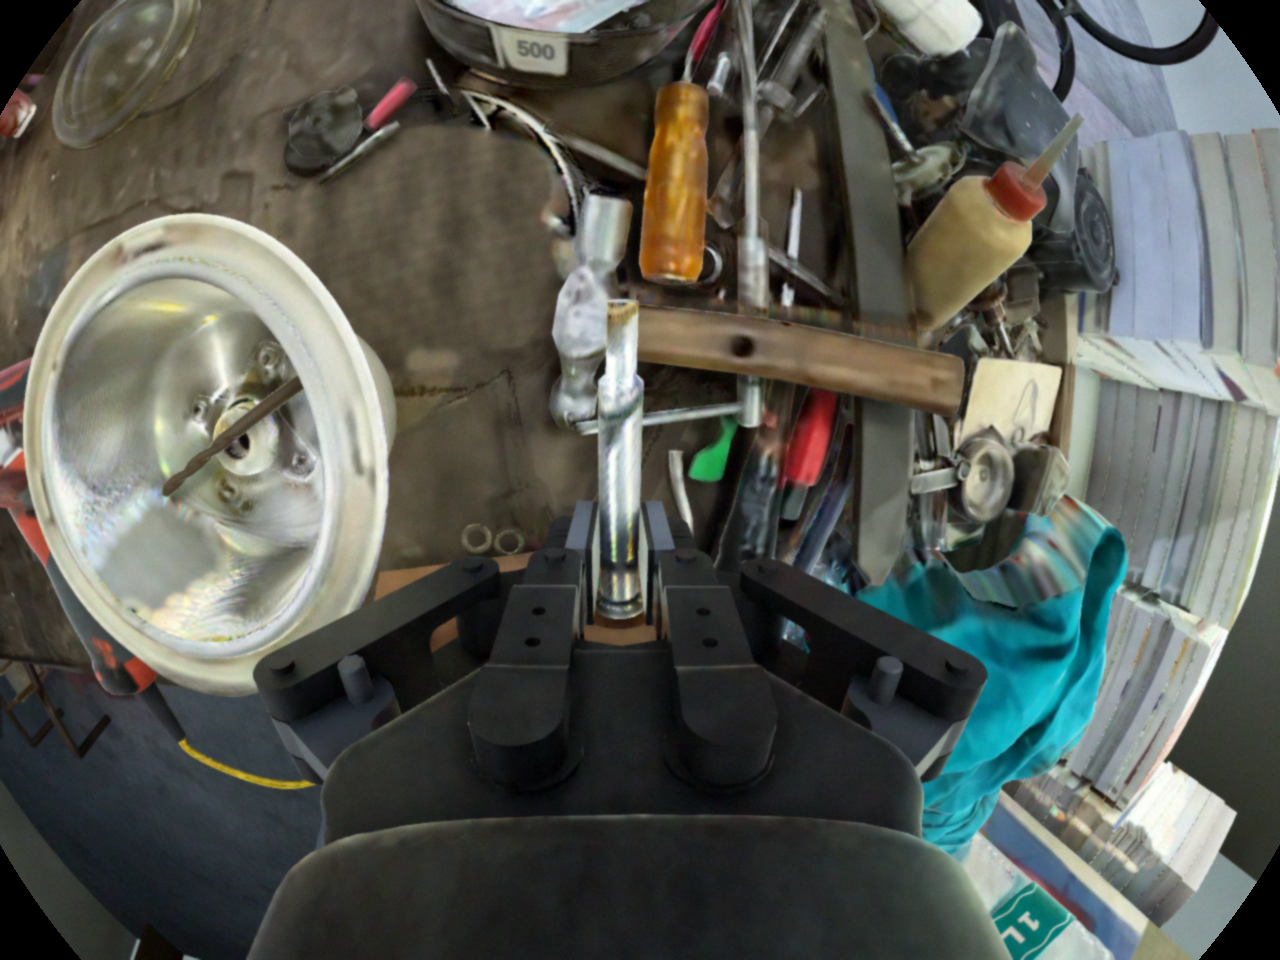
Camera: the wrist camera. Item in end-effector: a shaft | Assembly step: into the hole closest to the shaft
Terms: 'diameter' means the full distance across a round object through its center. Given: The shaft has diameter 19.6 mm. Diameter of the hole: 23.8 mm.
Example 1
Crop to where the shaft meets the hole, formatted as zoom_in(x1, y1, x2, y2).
zoom_in(490, 380, 790, 680)
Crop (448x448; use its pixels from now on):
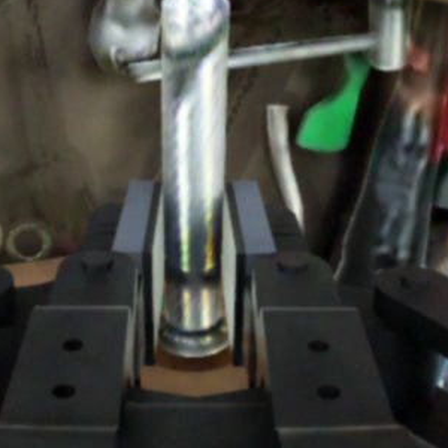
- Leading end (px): (192, 330)
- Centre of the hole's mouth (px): (193, 345)
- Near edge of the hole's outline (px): (194, 372)
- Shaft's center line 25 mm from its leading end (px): (193, 238)
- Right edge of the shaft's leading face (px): (236, 329)
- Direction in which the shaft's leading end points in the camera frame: [-0.03, 0.89, 0.46]
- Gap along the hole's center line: 4 mm
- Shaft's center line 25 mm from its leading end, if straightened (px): (190, 226)
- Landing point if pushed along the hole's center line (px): (193, 344)

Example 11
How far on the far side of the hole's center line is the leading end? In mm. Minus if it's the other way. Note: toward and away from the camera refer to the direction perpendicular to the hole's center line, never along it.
0

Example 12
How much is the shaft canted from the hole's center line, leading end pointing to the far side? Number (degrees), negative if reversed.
13.1

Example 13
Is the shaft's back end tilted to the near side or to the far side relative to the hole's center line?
Near side

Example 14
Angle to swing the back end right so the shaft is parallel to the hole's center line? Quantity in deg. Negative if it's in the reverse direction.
-1.2
